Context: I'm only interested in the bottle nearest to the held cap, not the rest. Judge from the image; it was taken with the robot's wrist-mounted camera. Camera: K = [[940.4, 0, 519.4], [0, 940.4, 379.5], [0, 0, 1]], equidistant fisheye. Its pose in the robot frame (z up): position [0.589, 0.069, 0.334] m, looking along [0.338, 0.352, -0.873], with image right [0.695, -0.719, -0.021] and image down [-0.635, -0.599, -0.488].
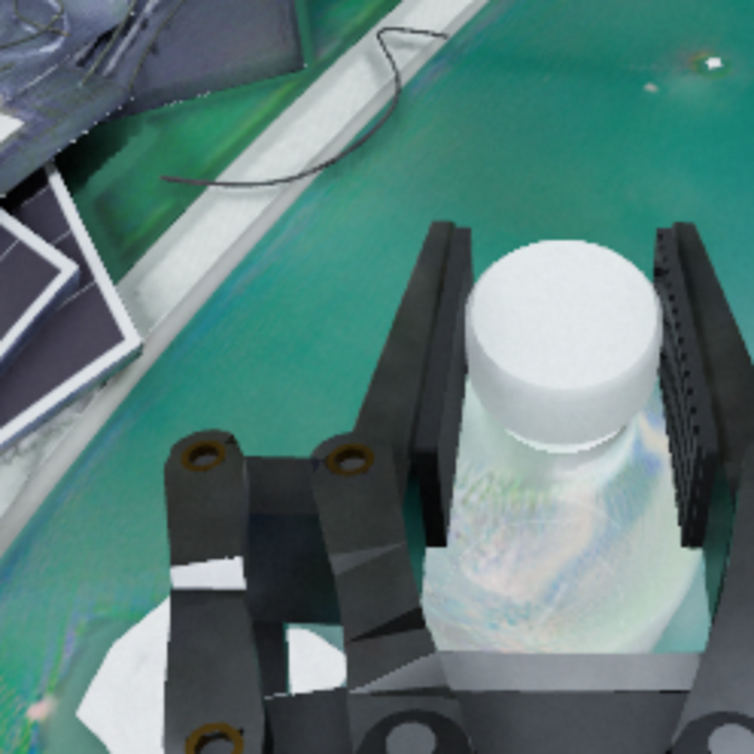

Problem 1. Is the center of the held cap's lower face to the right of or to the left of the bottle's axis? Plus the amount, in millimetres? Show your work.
Lower end at (562, 363), bottle at (562, 384)
Gap along the axis ≈ 12.2 mm
Pushed straight on, it lands at (561, 394)
Its miss has a component of 0.3 px left
Scale that way ≈ 5.0 px/mm
Offset = 0.3 / 5.0 = 0.1 mm
So: Left, 0.1 mm

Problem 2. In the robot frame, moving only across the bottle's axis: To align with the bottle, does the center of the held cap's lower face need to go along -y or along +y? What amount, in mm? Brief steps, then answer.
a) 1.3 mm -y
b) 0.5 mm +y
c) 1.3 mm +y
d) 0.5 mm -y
Move right ≈ 0.1 mm, along [0.66, -0.76, 0.00]
Move to the far side ≈ 2.1 mm, along [0.76, 0.66, 0.00]
y: 0.1 × -0.76 + 2.1 × 0.66 = 1.3 mm
So: c

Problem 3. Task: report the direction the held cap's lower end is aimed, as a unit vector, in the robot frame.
[-0.04, -0.03, -1.00]

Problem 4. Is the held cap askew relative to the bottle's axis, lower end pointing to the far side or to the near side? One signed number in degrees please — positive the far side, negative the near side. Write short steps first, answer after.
If it were straight, the held cap would be seen about 30° from end-on
It's seen about 33° from end-on
Its top leans 33 - 30 = 3° to the far side, so its lower end points to the near side
So: -3

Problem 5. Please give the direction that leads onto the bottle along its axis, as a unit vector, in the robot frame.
[0.00, 0.00, -1.00]

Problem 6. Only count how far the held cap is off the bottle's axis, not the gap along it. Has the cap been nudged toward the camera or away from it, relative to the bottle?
Toward it

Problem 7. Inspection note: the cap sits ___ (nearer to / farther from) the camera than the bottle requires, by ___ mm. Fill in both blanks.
Nearer to, 2.1 mm

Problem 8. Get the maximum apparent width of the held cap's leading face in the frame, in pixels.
188 px

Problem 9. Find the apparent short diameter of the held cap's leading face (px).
158 px

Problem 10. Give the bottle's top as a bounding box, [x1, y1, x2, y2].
[488, 322, 636, 452]

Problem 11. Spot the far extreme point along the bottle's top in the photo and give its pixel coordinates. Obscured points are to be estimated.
(564, 321)

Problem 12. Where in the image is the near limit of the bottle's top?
(559, 453)

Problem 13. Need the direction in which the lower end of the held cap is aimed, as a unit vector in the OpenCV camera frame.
[0.02, 0.53, 0.85]
